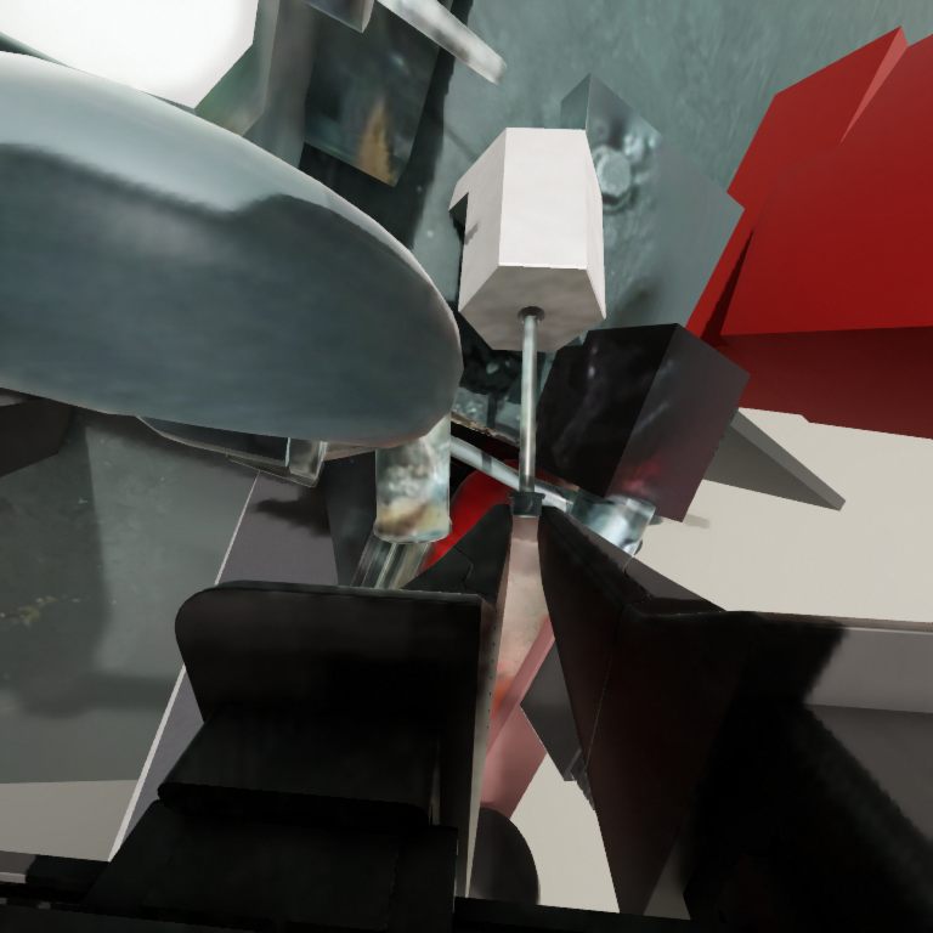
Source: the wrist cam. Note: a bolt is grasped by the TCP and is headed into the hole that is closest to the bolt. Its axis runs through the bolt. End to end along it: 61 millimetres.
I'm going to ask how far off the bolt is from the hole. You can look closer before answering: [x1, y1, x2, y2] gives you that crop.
[440, 280, 590, 430]
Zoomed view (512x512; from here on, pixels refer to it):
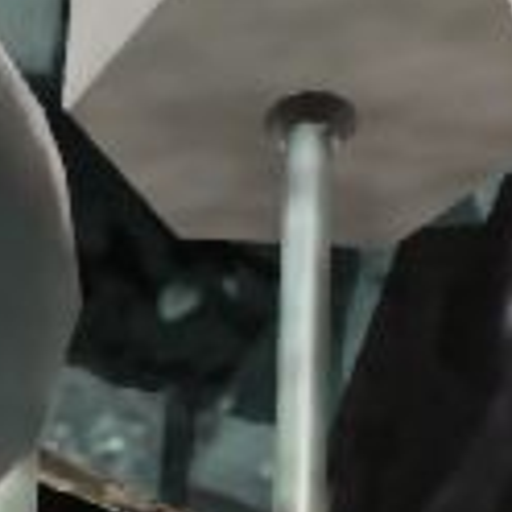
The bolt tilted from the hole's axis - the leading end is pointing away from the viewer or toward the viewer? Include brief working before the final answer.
If it were straight, the bolt would be seen about 53° from end-on
It's seen about 57° from end-on
Its back end leans 57 - 53 = 4° away from the viewer, so its leading end points toward the viewer
Answer: toward
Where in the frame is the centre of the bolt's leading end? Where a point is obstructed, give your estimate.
(308,132)
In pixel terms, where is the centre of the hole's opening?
(311,123)
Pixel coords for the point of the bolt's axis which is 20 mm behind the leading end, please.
(303,339)
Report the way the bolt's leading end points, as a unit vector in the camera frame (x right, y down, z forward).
[0.05, -0.98, 0.19]
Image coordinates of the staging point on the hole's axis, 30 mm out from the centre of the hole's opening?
(302,426)
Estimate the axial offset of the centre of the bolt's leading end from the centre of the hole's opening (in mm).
1.2
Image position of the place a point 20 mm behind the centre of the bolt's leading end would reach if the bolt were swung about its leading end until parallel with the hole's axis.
(302,331)
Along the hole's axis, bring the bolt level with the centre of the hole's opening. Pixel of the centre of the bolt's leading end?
(308,121)
